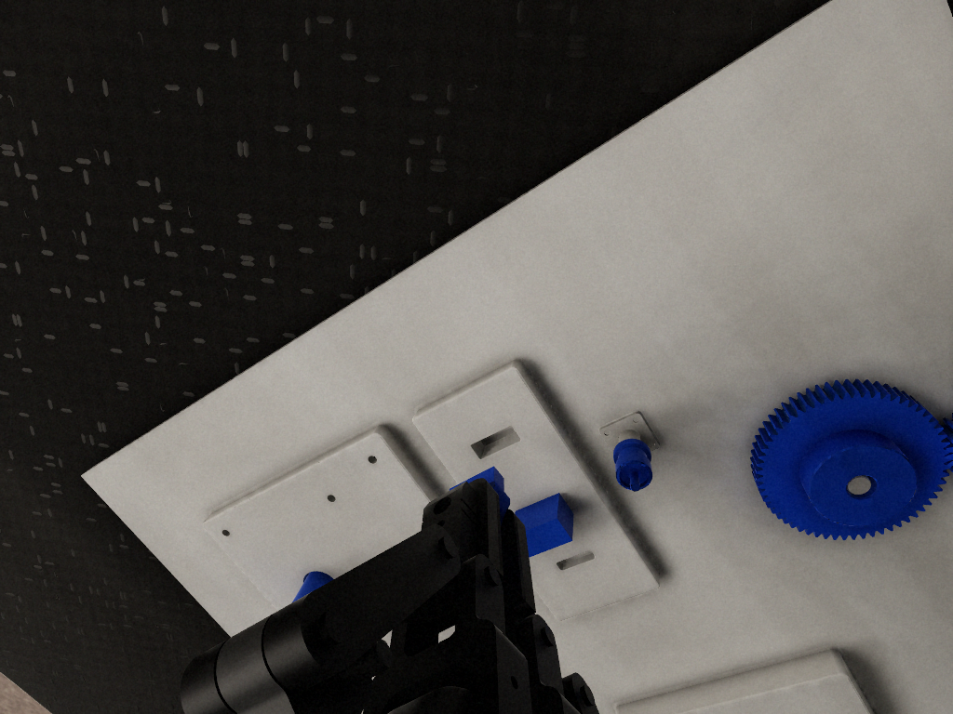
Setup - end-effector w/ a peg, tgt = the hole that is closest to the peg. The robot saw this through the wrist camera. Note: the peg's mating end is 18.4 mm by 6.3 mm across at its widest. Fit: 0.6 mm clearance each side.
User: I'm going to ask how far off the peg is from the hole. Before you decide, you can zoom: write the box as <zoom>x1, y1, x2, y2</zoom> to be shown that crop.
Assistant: <zoom>390, 350, 560, 520</zoom>
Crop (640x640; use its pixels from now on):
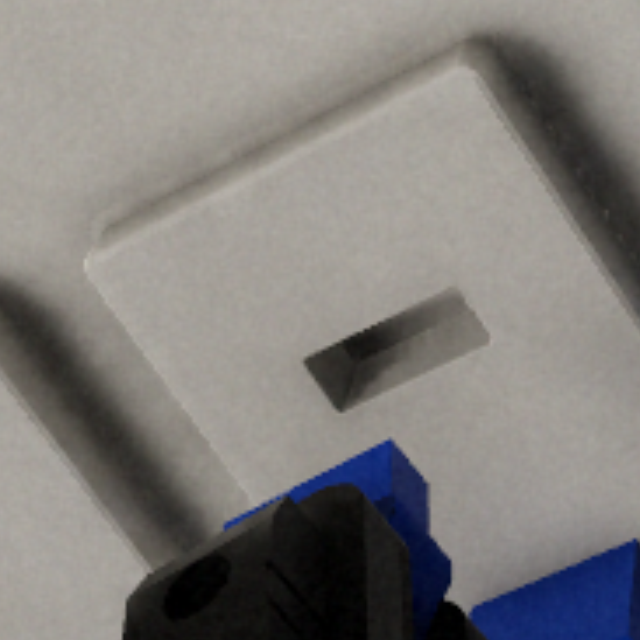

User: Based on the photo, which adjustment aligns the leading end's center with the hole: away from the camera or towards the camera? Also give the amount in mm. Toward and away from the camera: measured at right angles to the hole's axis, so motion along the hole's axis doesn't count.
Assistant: away, 4.3 mm

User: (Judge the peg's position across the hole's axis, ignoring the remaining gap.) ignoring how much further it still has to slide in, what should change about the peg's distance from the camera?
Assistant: make it farther

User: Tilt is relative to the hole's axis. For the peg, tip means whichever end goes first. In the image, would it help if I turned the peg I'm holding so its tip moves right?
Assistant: Yes

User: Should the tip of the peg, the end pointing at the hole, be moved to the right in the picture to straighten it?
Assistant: Yes

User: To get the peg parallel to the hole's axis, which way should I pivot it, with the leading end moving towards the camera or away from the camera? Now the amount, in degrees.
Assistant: away, 2°
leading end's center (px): (325, 504)
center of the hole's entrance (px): (396, 351)
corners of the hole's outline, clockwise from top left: (301, 360), (455, 286), (494, 343), (339, 414)
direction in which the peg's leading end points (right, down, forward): [0.03, -0.46, 0.89]
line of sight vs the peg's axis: 39°
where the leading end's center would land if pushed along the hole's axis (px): (383, 311)
